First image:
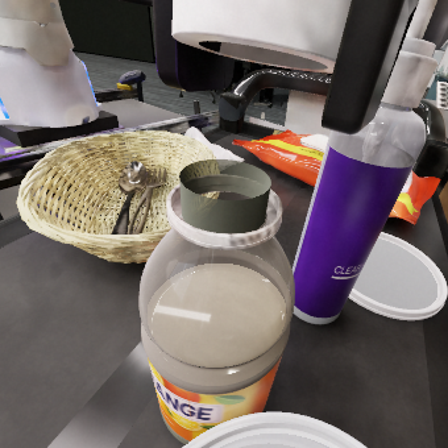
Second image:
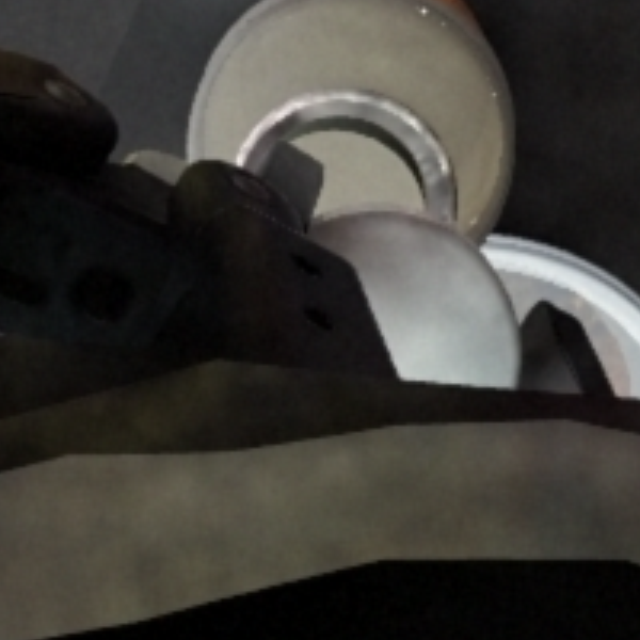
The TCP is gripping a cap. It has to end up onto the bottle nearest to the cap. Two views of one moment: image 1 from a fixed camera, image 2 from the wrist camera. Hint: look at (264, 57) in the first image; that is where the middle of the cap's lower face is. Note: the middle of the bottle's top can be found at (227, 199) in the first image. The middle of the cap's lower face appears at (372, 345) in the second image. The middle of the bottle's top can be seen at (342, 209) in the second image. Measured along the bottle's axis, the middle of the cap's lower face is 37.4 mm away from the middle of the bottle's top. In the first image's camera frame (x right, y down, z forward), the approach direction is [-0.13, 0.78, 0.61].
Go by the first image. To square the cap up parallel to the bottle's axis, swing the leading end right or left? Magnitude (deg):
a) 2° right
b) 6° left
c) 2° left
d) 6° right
a
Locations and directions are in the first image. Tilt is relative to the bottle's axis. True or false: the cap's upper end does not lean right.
false
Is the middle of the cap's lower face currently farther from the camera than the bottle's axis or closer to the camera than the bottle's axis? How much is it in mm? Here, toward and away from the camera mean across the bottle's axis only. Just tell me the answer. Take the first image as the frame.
Closer, 7.4 mm
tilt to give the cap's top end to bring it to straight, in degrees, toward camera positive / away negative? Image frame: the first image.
+8°
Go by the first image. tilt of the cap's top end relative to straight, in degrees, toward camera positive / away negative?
-8°
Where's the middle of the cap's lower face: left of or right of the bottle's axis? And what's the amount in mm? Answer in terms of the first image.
Right, 5.8 mm
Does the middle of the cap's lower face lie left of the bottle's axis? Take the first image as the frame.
No
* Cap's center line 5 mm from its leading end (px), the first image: (268, 26)
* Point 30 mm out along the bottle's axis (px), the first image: (234, 88)
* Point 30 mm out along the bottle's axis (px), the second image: (330, 268)
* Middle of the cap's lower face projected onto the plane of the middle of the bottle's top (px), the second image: (379, 258)
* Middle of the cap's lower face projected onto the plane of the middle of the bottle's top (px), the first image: (246, 214)
